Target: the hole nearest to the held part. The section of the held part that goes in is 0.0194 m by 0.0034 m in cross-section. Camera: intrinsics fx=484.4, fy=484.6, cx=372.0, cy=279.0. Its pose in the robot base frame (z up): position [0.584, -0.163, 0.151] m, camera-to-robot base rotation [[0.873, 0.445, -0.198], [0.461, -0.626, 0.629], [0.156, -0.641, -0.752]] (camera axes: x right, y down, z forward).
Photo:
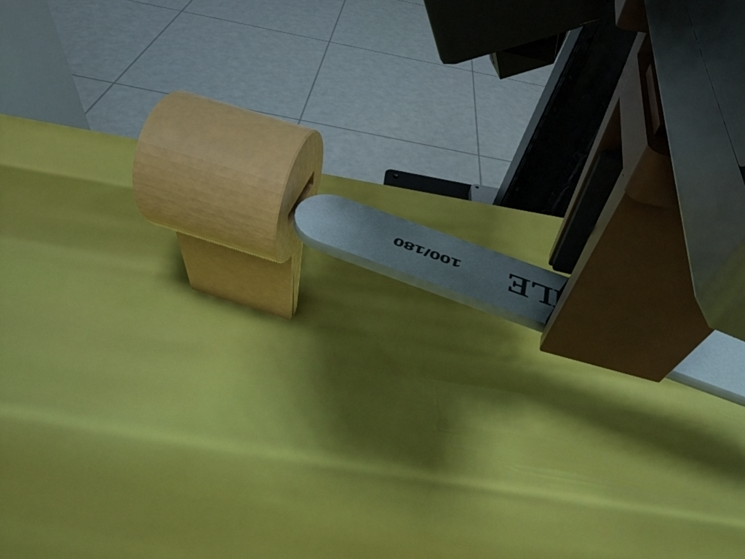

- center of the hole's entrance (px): (301, 198)
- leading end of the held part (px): (296, 210)
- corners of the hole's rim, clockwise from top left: (314, 170), (313, 184), (287, 229), (287, 214)
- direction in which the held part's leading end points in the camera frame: [-0.94, -0.34, 0.07]
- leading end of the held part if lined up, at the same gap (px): (309, 201)
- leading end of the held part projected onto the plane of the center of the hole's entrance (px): (288, 208)
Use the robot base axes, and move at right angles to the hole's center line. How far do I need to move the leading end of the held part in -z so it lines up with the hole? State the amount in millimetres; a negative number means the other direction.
5
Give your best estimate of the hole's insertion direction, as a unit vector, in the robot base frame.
[-0.97, -0.22, 0.00]
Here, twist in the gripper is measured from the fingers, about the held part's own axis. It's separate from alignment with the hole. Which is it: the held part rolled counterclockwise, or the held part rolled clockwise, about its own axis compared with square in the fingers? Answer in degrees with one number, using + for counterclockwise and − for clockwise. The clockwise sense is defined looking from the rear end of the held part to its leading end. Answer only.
-1
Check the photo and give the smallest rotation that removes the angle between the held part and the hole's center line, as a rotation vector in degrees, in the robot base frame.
[0, -1, 3]
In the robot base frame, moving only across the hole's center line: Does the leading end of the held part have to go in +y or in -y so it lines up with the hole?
+y
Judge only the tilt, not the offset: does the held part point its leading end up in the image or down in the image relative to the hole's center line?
up
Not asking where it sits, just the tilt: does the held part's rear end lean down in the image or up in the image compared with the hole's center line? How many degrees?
3° down
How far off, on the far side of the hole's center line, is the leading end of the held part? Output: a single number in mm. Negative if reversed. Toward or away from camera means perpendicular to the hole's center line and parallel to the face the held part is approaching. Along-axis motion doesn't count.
-11
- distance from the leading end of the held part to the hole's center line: 12 mm
